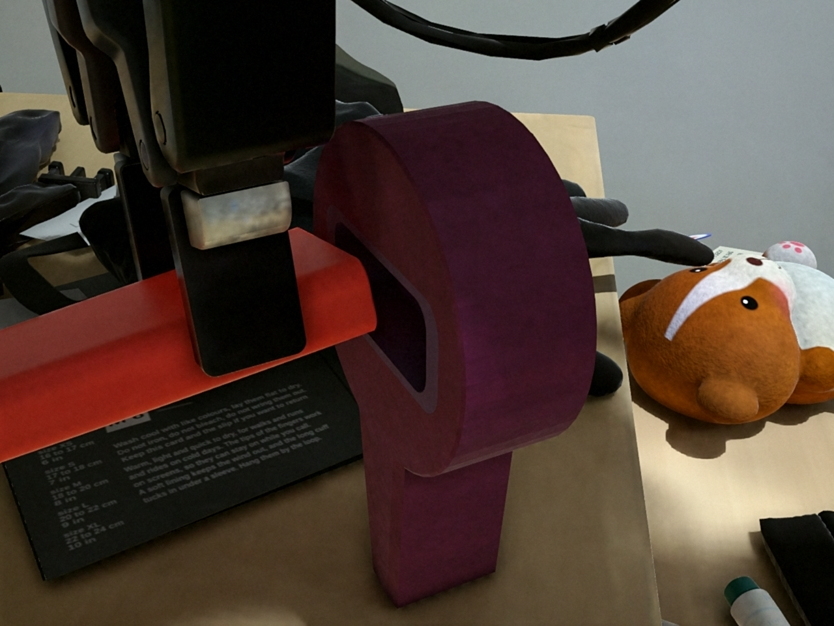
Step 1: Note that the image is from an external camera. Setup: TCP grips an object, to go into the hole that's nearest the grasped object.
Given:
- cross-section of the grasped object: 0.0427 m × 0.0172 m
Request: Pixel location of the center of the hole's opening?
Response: (377, 302)
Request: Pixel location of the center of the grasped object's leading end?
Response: (335, 275)
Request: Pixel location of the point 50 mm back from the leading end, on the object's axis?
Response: (121, 348)
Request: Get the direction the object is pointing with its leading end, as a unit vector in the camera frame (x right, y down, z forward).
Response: [0.87, -0.32, 0.37]
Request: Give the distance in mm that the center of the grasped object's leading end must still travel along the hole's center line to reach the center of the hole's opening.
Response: 3.2 mm
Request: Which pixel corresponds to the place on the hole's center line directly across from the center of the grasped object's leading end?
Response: (363, 306)
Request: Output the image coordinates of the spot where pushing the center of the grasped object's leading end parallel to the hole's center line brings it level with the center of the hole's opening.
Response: (347, 272)
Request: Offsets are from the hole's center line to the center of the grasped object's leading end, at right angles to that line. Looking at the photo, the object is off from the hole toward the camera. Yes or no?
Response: No
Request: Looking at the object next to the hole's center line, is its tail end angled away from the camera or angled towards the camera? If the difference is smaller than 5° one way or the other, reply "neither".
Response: neither
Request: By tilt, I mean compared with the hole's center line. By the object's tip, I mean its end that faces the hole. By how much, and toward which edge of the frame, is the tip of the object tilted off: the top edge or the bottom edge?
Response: 5.7° toward the top edge
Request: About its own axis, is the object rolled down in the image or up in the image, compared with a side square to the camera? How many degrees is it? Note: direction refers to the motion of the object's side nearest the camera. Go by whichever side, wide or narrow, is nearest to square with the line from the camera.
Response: Down, 19.5°
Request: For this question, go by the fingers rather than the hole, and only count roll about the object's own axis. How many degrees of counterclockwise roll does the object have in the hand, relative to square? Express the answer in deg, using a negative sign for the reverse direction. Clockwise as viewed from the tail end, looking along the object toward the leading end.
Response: -0.6
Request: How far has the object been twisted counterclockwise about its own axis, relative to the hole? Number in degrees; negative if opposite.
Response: 12.8
